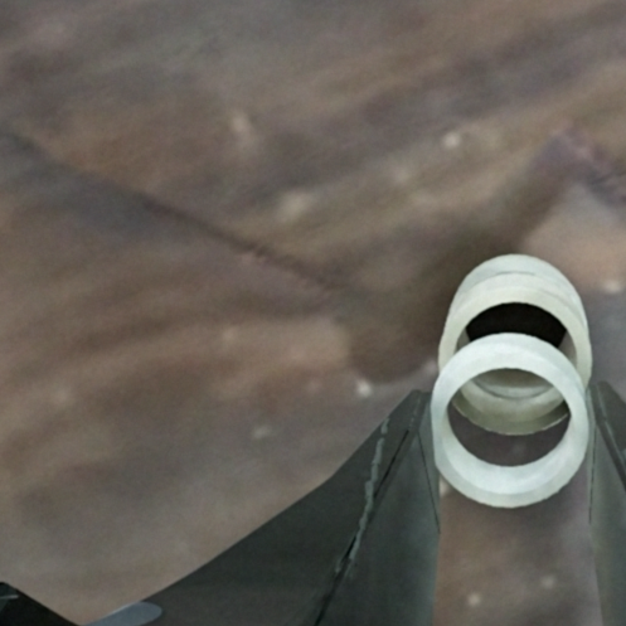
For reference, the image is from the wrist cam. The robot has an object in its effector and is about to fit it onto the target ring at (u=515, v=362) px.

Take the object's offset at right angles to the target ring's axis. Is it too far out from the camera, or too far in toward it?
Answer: Too far out from the camera, 6.0 mm.
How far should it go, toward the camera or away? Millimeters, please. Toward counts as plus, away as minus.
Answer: +6.0 mm
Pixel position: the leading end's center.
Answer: (509, 408)
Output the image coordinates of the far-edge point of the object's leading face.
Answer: (506, 480)
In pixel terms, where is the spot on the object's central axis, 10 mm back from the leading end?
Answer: (508, 431)
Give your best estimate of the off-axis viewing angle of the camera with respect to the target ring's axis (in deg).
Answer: 15
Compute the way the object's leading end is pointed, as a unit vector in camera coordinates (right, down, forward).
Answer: [-0.04, -0.26, 0.96]
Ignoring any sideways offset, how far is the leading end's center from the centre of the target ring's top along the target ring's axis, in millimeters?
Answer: Can't tell exactly from nearly end-on: roughly 0 to 10 mm. A side view would help.
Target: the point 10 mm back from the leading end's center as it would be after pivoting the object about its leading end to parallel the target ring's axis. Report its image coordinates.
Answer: (508, 430)
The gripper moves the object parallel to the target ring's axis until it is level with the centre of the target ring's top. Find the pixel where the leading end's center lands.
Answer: (509, 403)
